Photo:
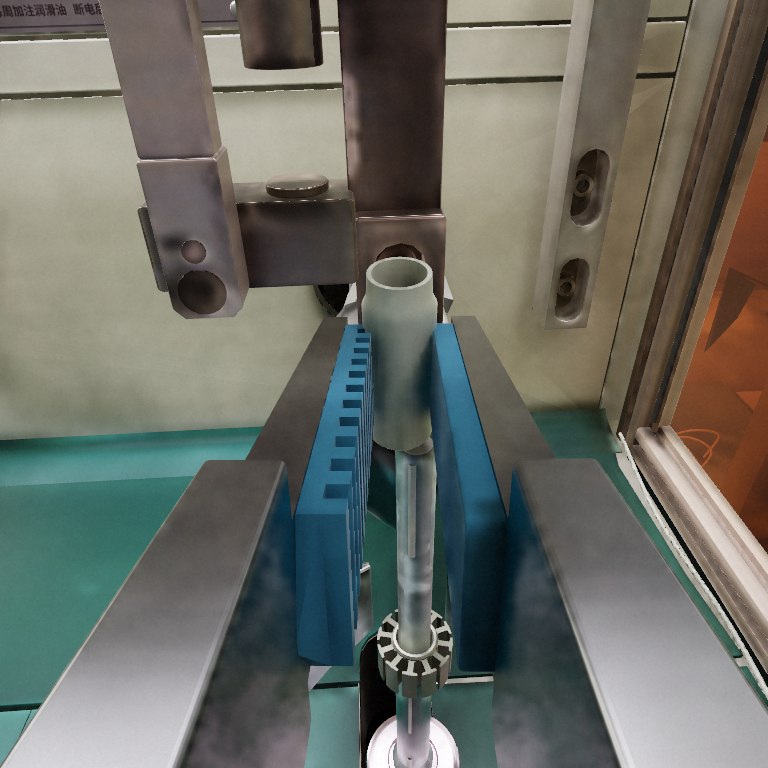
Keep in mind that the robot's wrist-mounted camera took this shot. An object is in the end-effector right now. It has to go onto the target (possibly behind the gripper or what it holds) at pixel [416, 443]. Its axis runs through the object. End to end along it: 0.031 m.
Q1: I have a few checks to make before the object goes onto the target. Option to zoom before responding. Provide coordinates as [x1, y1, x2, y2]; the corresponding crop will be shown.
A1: [260, 240, 510, 490]
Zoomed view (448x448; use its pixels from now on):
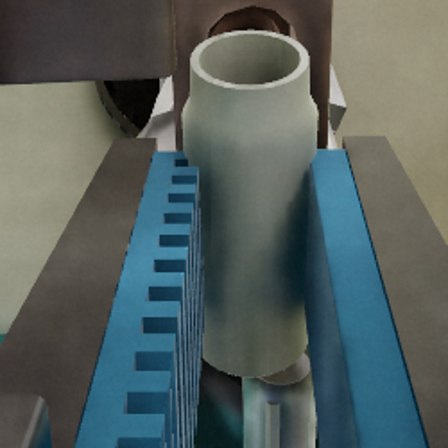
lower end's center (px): [251, 338]
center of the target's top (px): [280, 363]
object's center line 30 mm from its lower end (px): [249, 64]
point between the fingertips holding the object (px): [250, 233]
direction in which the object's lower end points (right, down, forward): [0.02, 0.76, 0.65]
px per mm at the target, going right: 10.2
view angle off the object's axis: 45 degrees
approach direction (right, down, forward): [0.02, 0.83, 0.56]
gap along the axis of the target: 3 mm
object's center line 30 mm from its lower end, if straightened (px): [248, 45]
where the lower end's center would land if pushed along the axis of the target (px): [251, 363]
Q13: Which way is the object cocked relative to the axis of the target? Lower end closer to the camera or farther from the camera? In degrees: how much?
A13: farther, 6 degrees
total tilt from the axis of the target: 6 degrees
